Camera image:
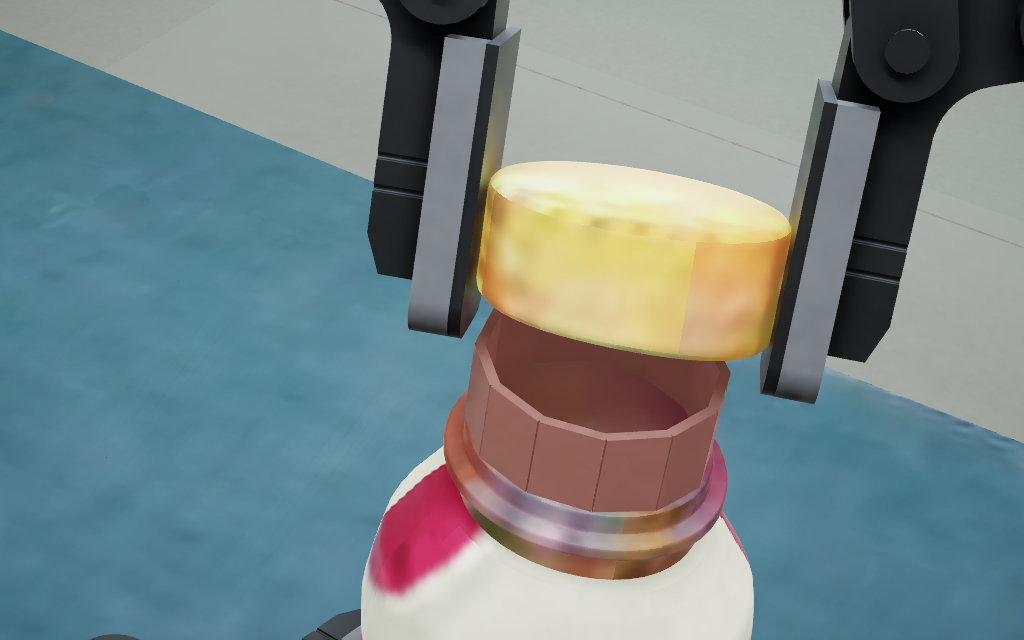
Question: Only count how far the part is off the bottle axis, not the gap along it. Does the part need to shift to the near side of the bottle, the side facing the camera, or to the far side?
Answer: near
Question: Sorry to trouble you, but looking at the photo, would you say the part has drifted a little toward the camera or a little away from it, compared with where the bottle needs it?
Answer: away
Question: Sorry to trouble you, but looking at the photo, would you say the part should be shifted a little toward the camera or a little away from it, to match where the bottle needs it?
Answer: toward
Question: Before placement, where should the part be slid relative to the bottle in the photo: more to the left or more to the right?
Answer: It should be slid more to the left.
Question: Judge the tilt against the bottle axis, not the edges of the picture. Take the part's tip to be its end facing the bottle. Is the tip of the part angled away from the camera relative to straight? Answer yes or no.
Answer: no
